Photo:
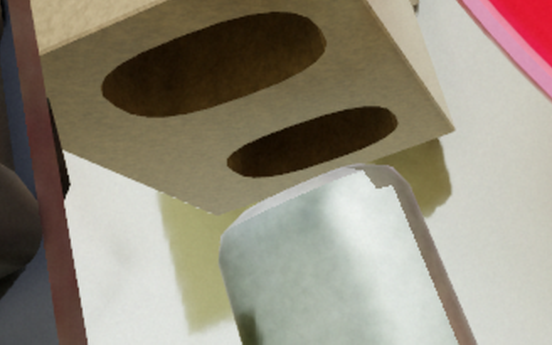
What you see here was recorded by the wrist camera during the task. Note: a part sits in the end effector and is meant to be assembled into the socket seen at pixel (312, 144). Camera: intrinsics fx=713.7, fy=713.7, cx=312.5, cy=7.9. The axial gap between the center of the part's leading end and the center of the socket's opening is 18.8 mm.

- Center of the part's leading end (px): (303, 191)
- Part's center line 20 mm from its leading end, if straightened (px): (322, 281)

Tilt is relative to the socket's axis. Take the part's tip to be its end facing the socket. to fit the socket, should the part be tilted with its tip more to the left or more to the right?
right

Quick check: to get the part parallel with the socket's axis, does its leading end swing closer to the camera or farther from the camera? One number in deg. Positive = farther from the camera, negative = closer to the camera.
8

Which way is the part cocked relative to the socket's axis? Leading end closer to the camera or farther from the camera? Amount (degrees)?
8° closer
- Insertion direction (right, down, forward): [-0.21, -0.82, 0.54]

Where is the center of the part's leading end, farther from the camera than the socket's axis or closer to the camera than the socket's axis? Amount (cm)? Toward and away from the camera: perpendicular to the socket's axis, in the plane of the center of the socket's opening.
2.00 cm closer

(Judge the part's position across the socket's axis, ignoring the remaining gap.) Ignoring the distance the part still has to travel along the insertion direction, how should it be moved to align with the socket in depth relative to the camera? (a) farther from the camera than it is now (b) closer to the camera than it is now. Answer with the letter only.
a
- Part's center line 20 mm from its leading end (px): (335, 279)

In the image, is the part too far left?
Yes

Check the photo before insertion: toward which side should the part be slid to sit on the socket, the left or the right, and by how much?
The right, 4.7 mm
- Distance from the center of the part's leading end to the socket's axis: 2.06 cm
